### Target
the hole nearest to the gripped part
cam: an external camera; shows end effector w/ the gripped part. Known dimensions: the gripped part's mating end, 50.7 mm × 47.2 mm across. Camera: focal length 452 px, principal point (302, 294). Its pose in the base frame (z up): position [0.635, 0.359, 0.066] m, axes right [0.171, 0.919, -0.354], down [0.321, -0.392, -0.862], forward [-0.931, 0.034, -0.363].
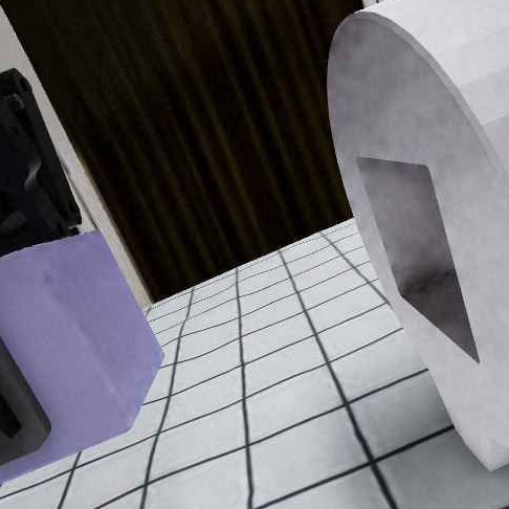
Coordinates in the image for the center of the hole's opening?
(409, 247)

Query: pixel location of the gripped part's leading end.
(115, 314)

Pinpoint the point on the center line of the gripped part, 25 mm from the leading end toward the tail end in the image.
(29, 350)

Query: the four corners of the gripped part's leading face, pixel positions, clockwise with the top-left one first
(27, 246), (101, 227), (168, 355), (133, 431)

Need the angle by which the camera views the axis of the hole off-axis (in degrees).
74°

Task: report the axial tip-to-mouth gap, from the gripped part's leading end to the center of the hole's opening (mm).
81.3 mm

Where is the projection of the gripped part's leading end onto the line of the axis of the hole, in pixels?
(133, 365)

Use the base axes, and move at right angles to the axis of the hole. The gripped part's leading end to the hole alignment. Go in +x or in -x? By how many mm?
+x, 7.8 mm

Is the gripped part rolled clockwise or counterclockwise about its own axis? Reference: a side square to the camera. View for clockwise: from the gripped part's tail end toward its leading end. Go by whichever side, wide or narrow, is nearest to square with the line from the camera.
Clockwise

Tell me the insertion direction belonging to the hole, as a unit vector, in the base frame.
[0.00, 1.00, 0.00]

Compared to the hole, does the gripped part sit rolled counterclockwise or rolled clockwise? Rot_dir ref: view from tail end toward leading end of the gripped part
Counterclockwise

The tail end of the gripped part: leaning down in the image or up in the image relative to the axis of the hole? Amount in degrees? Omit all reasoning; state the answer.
0°

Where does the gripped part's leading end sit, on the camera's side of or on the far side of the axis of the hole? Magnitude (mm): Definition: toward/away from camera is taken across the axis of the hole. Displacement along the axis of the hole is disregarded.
Far side, 3.5 mm

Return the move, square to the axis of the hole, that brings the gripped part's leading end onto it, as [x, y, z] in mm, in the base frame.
[7.8, 0.0, -12.9]

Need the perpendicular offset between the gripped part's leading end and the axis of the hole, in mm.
15.1 mm
